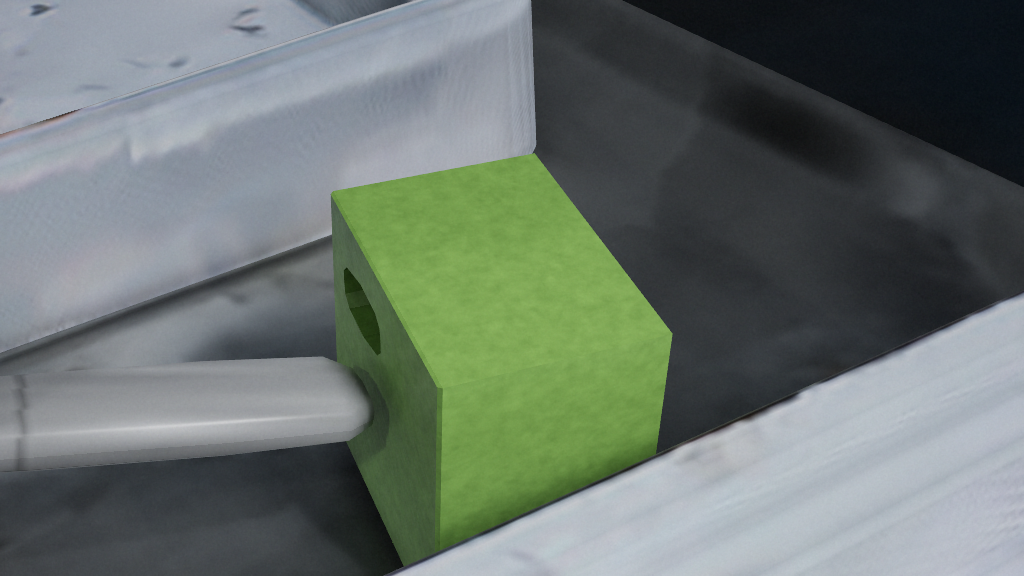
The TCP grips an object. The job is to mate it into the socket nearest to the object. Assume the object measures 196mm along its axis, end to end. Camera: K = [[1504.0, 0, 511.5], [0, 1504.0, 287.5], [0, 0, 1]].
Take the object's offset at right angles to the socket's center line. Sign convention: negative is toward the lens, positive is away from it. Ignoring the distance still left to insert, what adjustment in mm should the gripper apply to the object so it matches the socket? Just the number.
1.6
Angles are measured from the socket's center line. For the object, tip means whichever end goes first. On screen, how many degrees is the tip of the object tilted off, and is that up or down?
9°, down
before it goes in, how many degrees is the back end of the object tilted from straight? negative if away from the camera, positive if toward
+8°
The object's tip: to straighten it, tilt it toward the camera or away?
Toward, by 8°.
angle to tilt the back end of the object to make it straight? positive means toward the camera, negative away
-8°
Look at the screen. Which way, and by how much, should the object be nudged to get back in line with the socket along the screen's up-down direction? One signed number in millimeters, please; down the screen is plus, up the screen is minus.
-14.7 mm
